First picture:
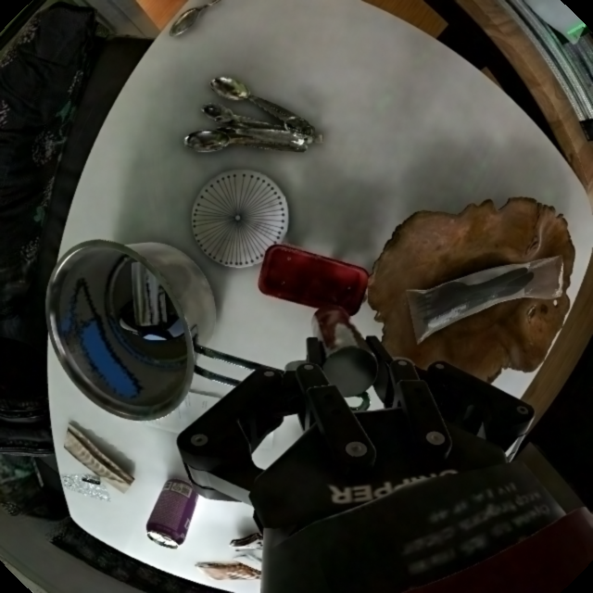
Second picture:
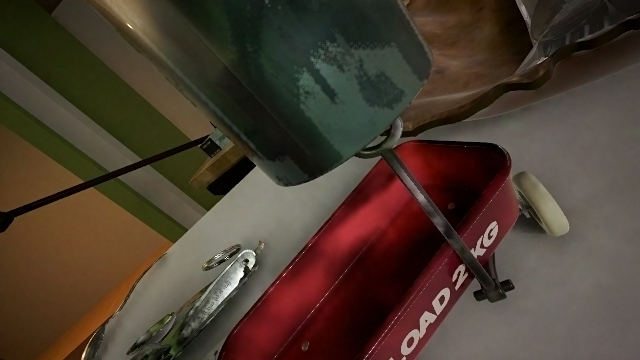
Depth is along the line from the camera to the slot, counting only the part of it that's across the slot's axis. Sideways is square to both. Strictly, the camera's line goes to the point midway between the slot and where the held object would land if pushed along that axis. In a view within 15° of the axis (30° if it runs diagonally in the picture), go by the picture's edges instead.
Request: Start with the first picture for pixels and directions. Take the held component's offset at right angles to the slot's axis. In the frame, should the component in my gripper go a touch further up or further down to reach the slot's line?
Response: up
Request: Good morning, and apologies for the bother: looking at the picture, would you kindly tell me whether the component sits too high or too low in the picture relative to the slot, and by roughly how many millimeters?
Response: Too low, by 27.2 mm
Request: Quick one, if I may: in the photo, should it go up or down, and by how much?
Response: Up, 27.2 mm
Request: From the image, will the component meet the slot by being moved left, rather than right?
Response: Yes
